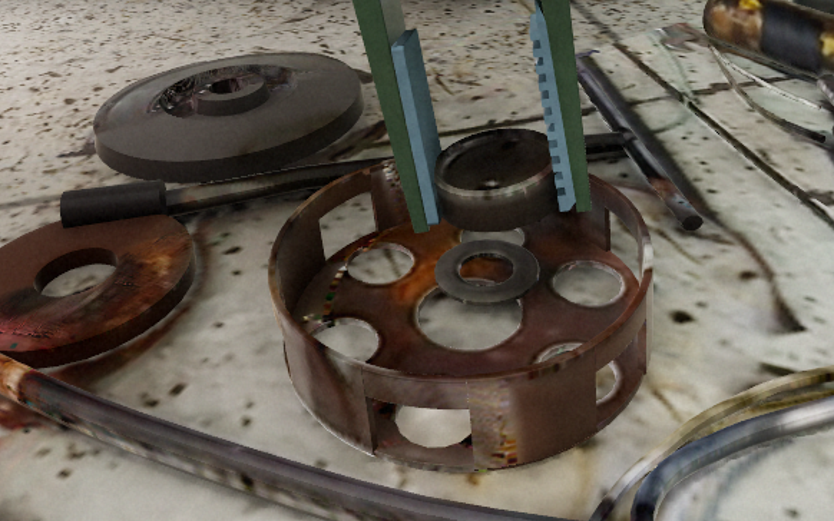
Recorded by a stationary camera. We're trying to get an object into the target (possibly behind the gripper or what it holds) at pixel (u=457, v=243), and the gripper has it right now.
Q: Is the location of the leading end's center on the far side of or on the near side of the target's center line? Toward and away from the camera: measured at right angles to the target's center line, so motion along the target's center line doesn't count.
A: far side

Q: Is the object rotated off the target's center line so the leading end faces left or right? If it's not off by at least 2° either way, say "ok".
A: right

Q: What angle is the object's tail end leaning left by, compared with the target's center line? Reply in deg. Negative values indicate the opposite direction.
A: +8

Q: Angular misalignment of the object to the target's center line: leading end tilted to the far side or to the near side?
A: near side

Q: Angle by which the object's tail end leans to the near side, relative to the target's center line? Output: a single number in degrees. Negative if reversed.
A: -2

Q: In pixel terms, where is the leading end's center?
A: (502, 196)

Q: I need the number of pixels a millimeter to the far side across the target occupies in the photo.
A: 2.3

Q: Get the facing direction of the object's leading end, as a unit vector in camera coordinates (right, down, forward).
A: [0.21, 0.91, 0.35]

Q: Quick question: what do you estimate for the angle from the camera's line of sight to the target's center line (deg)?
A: 55°

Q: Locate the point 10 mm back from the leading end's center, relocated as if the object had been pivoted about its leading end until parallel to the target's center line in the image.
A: (501, 161)

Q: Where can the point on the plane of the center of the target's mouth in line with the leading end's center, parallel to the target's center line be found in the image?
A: (504, 236)
